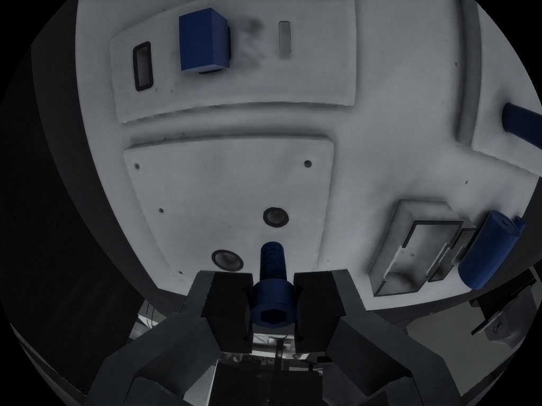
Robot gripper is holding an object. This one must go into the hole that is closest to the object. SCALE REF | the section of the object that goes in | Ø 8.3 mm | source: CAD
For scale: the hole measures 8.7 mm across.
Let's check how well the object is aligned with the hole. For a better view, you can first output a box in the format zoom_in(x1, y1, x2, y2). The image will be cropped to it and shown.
zoom_in(190, 150, 360, 320)
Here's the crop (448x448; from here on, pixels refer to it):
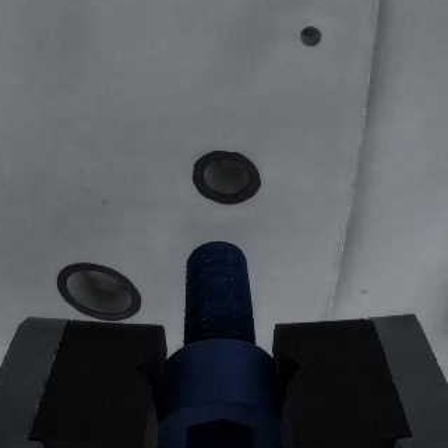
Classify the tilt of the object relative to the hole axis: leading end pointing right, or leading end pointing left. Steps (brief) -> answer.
Leading end at [216, 262]
20 mm back along its center line: [218, 373]
If it were straight, that would be at [196, 388]
The difference has a component of 19.4 px right
At about 9.21 px/mm, that's 19.4 / 9.21 = 2.1 mm
Its tail end leans asin(2.1 / 20) = 6° that way, so its leading end points left
Answer: Left
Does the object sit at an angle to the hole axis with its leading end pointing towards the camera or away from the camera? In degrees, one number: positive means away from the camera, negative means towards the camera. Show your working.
If it were straight, the object would be seen about 47° from end-on
It's seen about 37° from end-on
Its tail end leans 47 - 37 = 10° towards the camera, so its leading end points away from the camera
Answer: 10
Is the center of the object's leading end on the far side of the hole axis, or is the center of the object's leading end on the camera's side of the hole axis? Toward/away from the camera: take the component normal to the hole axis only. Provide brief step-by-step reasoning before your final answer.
Leading end at [216, 262], hole at [226, 178]
Gap along the axis ≈ 28.8 mm
Pushed straight in, it lands at [234, 146]
Its miss has a component of 33.0 px towards the camera
Scale that way ≈ 4.41 px/mm
Offset = 33.0 / 4.41 = 7.5 mm
Answer: Camera's side
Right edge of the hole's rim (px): [249, 182]
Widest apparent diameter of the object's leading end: 60 px
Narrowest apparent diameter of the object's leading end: 47 px
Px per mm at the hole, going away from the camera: 4.2
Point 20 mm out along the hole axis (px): [213, 254]
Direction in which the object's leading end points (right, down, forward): [-0.01, -0.40, 0.91]
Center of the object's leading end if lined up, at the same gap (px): [206, 296]
